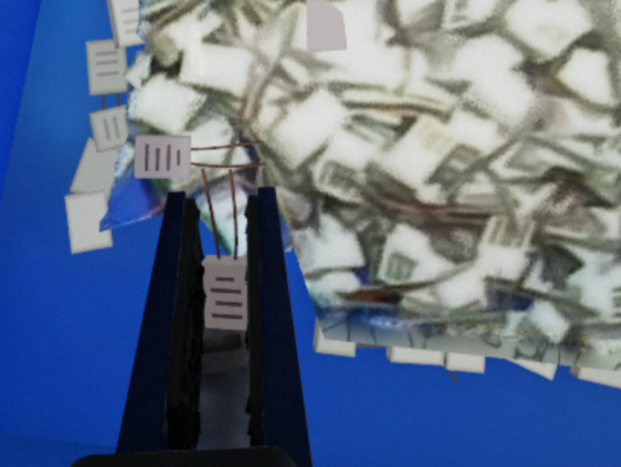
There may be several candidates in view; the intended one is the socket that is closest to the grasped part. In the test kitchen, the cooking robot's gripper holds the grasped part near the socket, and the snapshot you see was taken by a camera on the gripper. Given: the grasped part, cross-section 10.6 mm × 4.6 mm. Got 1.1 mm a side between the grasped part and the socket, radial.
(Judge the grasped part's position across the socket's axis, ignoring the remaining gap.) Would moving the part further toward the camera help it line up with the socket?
Yes
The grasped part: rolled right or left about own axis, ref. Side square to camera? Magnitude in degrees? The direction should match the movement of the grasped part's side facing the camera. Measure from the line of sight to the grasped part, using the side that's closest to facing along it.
Left, 17°
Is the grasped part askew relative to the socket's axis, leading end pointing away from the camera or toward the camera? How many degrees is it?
Away, 3°
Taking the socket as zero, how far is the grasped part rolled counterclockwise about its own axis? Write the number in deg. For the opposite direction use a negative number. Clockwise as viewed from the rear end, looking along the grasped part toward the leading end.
-23
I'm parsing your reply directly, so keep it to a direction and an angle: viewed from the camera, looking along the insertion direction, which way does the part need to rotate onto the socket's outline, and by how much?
counterclockwise 23°
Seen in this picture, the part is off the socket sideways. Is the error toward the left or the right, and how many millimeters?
Toward the right, 4 mm
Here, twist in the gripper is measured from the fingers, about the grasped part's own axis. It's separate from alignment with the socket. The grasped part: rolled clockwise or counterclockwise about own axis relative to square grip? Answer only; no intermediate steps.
Clockwise
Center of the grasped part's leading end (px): [230, 325]
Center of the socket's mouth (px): [212, 344]
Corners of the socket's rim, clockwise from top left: [181, 341], [239, 333], [244, 348], [183, 356]
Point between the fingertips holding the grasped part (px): [225, 242]
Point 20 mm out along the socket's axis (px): [206, 252]
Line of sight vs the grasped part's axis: 62°
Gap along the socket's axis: 3 mm
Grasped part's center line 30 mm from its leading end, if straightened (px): [221, 187]
